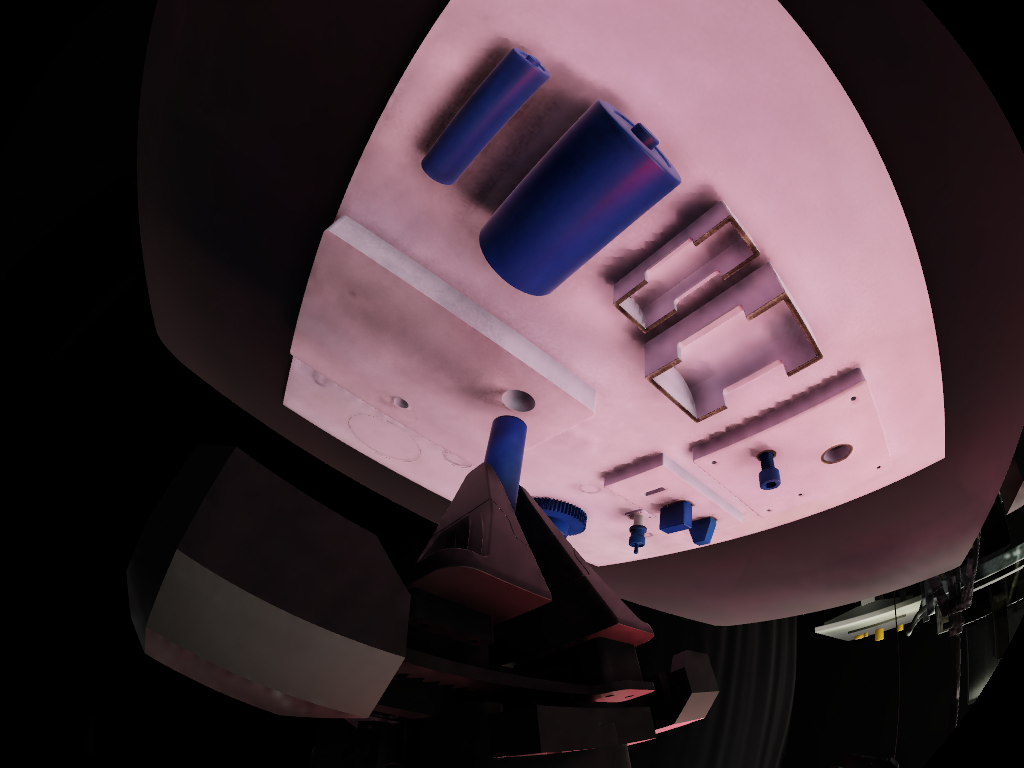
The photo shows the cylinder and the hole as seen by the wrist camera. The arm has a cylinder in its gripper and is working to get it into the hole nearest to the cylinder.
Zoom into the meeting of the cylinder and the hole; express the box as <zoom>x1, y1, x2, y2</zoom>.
<zoom>420, 340, 590, 510</zoom>
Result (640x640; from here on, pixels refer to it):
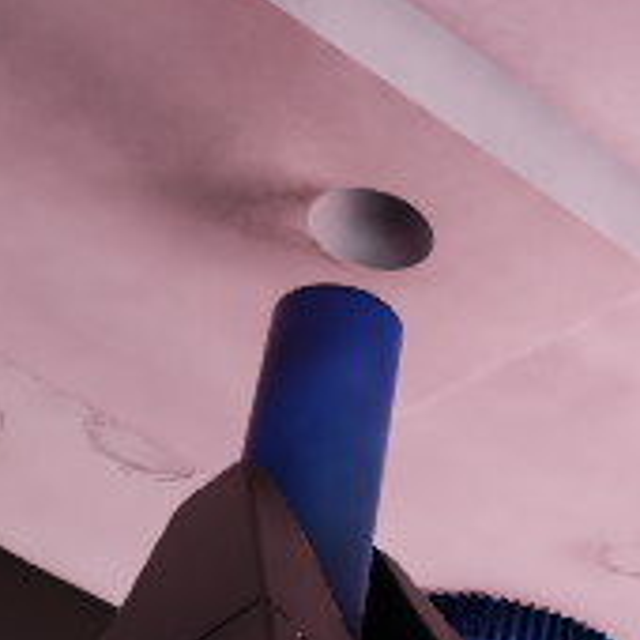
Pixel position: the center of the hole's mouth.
(370, 230)
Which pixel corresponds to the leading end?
(337, 323)
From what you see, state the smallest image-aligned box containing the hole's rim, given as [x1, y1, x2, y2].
[308, 188, 432, 270]
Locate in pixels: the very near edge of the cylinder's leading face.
(348, 282)
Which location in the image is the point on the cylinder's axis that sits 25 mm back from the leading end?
(305, 503)
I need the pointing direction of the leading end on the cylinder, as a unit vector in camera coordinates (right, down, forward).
[0.13, -0.71, 0.70]
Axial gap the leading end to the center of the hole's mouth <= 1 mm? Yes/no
No
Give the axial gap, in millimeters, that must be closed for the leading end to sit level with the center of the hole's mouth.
21.8 mm
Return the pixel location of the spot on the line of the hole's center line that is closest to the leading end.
(332, 366)
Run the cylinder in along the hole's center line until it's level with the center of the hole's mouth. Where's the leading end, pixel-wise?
(377, 184)
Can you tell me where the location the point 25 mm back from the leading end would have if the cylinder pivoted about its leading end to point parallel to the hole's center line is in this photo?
(284, 507)
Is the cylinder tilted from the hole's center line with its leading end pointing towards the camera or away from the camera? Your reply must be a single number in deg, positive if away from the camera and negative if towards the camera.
5
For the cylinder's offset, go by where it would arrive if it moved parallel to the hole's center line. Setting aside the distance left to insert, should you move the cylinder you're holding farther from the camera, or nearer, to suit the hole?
Farther
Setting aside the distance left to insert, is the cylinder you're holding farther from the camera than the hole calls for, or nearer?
Nearer
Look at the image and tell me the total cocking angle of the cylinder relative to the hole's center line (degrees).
7°
